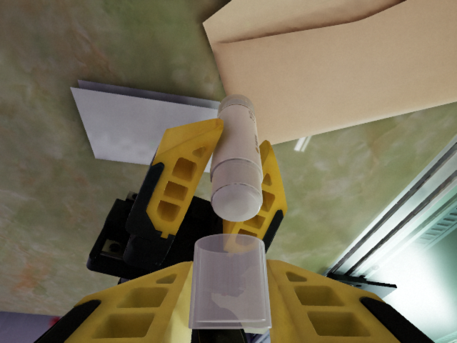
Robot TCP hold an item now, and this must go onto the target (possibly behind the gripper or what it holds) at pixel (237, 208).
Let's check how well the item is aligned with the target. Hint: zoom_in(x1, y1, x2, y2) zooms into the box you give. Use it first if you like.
zoom_in(70, 93, 320, 343)
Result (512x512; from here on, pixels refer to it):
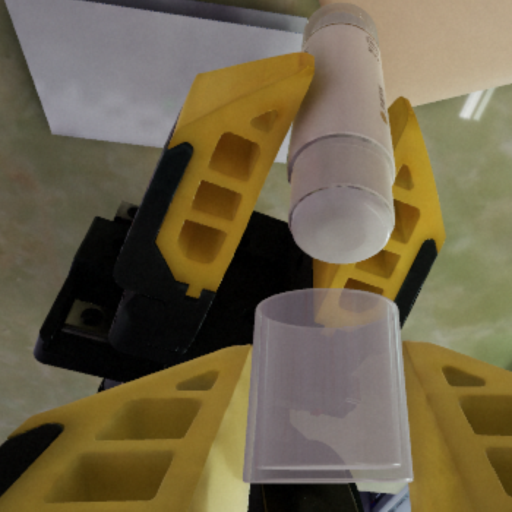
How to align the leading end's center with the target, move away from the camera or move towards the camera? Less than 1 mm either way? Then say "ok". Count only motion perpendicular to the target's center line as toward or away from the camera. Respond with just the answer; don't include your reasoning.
ok
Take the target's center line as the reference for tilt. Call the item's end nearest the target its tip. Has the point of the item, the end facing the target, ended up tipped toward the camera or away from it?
Toward the camera
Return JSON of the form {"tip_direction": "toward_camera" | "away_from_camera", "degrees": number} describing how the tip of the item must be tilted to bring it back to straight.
{"tip_direction": "away_from_camera", "degrees": 18}
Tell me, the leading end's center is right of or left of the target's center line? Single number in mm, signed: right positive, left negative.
-3.2
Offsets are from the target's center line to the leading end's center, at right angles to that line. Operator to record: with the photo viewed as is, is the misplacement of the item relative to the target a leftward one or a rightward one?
Leftward
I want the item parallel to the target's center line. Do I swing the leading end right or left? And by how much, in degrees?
0°
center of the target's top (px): (342, 236)
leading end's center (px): (326, 310)
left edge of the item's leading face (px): (256, 310)
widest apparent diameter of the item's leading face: 142 px
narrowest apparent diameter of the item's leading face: 41 px
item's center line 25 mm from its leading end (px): (327, 473)
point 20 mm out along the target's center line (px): (345, 323)
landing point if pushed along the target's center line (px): (326, 238)
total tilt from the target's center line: 18°
